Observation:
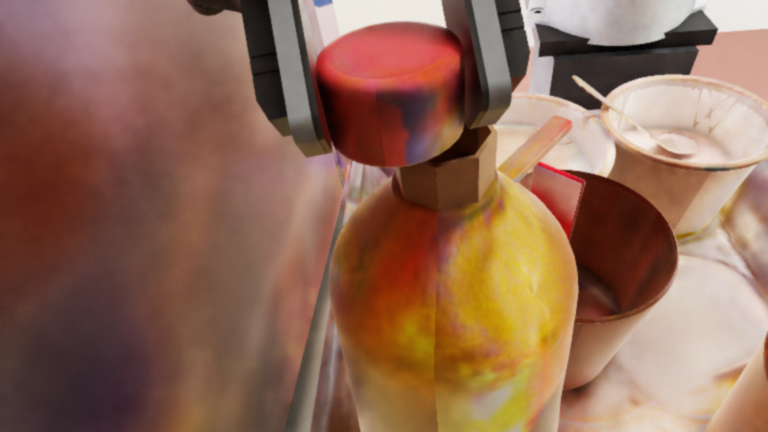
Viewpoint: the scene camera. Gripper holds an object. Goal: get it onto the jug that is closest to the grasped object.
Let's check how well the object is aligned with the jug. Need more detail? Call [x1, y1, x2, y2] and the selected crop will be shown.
[240, 10, 570, 340]
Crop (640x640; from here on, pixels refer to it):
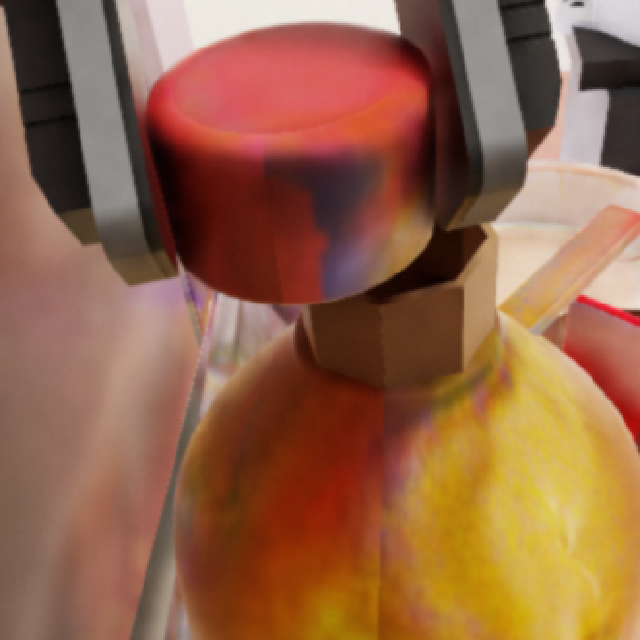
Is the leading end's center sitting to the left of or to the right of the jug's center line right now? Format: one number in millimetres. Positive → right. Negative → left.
-12.0
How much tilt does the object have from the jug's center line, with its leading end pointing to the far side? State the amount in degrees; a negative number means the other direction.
-1
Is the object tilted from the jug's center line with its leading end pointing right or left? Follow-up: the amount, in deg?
0 degrees
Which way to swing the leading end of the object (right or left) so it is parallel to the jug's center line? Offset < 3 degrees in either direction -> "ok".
ok
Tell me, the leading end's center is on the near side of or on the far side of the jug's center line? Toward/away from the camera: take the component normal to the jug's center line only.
Near side
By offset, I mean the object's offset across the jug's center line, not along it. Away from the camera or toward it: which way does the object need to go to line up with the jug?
away
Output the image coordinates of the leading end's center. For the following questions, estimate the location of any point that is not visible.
(304, 227)
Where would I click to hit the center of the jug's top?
(390, 236)
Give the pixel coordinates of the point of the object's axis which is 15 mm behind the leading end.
(291, 128)
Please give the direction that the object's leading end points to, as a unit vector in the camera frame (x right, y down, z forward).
[0.13, 0.69, 0.71]
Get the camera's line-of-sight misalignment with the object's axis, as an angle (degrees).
56
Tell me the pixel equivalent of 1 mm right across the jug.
7.0
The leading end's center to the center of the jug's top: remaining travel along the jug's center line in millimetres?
6.2 mm
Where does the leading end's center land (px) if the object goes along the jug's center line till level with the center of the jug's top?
(309, 263)
